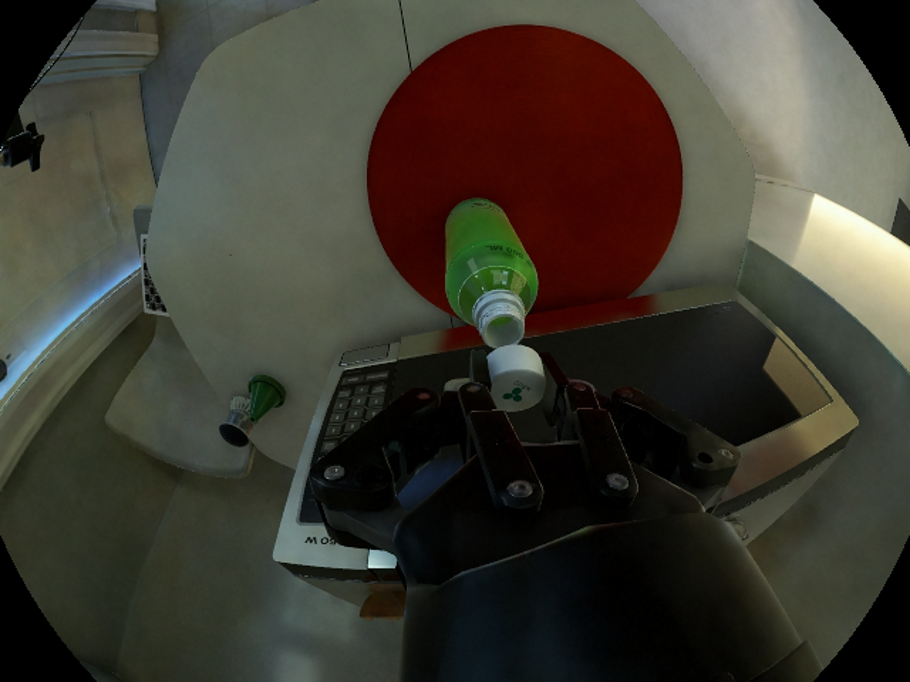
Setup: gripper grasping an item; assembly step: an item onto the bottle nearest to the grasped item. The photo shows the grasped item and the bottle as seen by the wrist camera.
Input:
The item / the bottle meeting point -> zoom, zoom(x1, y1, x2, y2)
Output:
zoom(450, 280, 600, 430)
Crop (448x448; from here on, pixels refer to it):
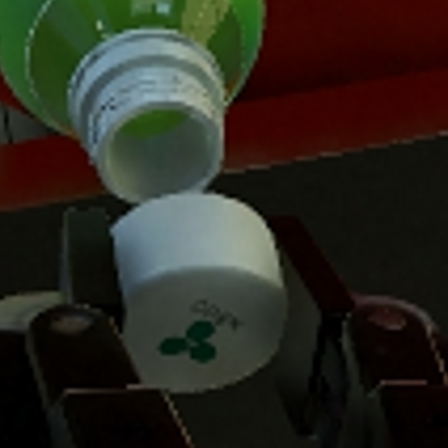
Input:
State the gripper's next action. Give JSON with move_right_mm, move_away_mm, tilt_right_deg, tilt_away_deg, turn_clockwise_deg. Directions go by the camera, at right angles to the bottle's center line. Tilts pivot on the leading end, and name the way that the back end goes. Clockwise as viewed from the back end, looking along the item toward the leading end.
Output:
{"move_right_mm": -0.3, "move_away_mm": 0.0, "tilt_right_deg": 2, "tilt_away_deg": -2, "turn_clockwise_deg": 0}
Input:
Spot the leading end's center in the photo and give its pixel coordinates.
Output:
[185, 258]
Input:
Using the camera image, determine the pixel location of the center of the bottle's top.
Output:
[160, 156]
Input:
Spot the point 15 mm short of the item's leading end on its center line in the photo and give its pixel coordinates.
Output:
[195, 323]
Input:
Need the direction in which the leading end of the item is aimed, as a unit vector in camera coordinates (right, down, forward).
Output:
[0.01, -0.62, 0.78]
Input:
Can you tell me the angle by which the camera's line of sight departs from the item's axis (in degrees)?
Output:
44°
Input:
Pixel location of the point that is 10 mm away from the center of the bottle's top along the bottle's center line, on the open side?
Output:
[167, 187]
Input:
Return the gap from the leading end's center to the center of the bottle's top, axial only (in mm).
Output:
30.0 mm
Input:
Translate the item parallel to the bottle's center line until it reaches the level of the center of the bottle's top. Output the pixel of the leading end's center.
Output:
[161, 155]
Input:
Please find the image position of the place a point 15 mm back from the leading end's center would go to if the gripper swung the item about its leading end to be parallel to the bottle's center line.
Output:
[199, 320]
